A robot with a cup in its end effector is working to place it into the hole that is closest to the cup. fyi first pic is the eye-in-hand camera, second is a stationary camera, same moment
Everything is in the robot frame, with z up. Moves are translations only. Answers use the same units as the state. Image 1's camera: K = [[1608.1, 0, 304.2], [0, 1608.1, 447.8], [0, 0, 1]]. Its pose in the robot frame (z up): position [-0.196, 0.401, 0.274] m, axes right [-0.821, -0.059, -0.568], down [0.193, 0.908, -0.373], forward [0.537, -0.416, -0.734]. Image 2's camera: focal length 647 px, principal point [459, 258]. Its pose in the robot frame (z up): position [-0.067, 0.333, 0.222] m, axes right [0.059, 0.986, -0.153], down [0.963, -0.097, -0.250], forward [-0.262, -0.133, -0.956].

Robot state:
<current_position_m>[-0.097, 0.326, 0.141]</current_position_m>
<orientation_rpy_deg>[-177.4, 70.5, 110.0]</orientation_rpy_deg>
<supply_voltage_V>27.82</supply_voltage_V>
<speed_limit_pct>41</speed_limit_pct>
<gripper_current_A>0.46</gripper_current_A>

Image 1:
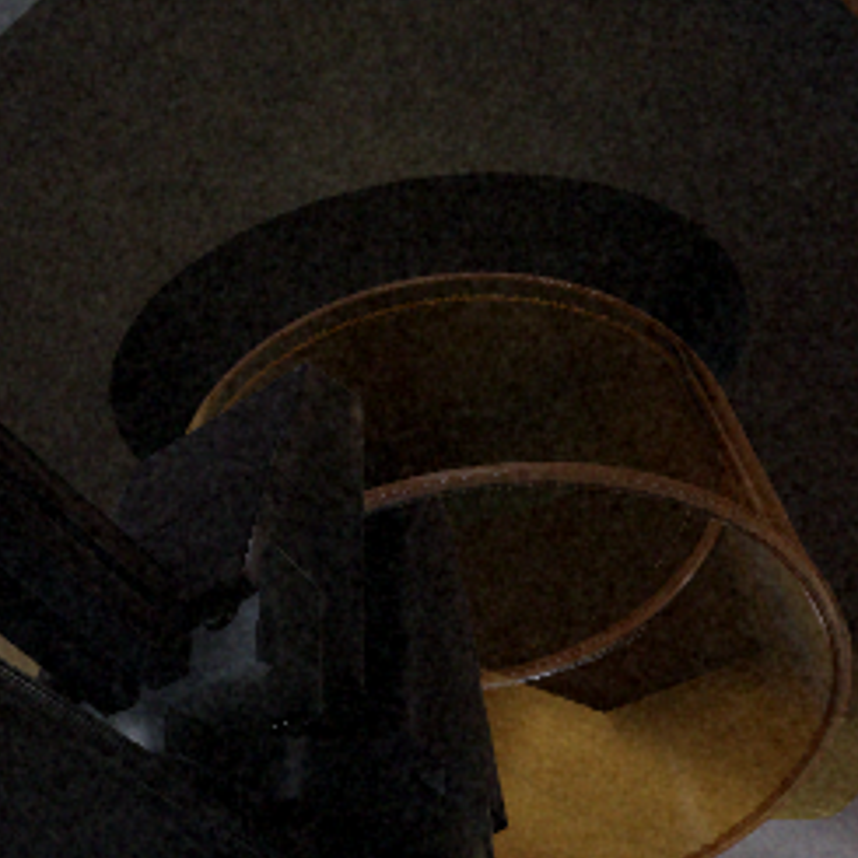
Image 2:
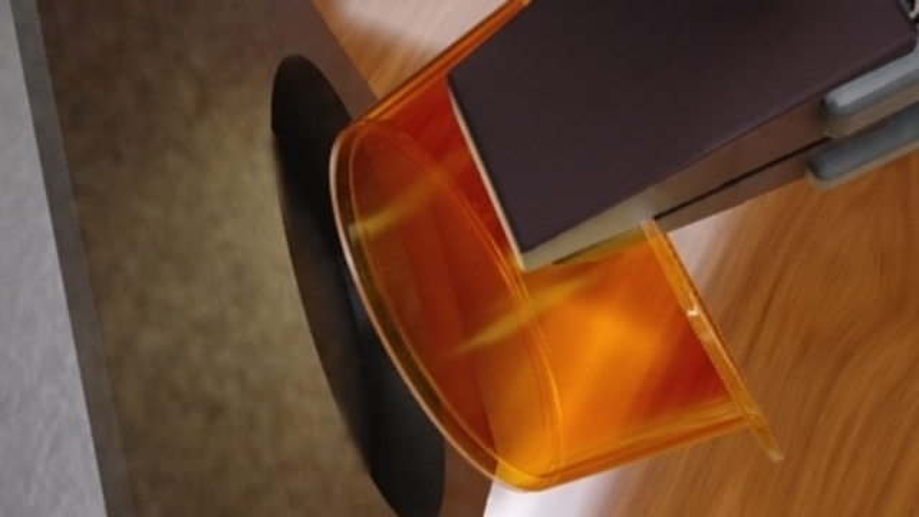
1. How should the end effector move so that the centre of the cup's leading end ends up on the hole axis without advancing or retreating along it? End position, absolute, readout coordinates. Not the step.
[-0.101, 0.325, 0.151]
